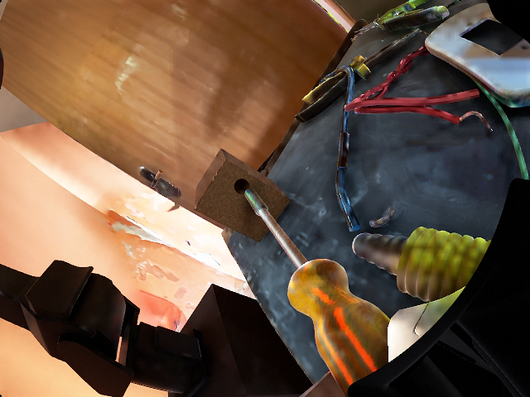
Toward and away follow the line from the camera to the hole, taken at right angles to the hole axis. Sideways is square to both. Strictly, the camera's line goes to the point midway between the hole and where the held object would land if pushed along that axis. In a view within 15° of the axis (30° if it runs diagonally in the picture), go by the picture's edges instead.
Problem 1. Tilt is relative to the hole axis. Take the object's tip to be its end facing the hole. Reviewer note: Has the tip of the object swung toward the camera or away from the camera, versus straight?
The tip has swung 3° toward the camera.
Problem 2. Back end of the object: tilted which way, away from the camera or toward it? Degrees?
Away from the camera, 3°
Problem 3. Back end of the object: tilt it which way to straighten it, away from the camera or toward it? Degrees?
Toward the camera, 3°
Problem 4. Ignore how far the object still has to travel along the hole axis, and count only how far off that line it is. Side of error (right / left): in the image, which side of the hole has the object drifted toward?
Right
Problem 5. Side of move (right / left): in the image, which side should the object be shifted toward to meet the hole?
Left
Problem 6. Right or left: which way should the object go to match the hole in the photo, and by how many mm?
Left, 3 mm
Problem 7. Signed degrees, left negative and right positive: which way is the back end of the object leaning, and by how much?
+3°
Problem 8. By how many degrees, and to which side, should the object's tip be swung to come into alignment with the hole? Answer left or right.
3 degrees, right
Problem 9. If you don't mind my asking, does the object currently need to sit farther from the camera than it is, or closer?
closer
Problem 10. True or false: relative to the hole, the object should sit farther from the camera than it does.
False
